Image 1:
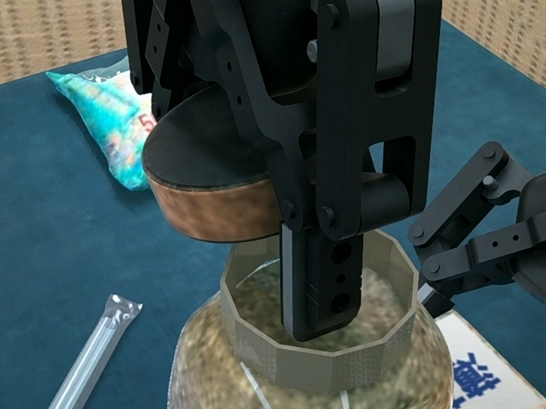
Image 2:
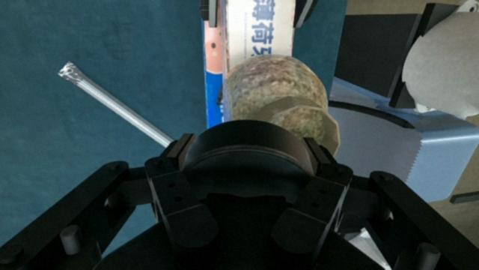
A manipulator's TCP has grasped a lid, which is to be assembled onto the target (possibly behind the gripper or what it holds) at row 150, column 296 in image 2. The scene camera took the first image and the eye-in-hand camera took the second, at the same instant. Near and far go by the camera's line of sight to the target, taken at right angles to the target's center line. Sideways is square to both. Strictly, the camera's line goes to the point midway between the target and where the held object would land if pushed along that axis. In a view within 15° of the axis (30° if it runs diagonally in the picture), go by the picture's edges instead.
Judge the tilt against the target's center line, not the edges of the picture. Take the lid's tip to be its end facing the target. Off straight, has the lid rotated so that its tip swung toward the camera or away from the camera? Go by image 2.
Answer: Toward the camera
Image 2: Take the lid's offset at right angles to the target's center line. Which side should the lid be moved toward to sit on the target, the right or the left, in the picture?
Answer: right
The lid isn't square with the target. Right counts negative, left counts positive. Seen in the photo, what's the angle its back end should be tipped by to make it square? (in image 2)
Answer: -17°
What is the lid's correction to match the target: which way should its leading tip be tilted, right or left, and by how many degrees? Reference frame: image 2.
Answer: Left, 17 degrees
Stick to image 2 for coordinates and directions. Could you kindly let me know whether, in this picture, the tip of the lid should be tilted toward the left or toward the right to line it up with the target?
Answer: The tip should be tilted toward the left.
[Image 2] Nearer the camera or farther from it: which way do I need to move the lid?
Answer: Farther from it.
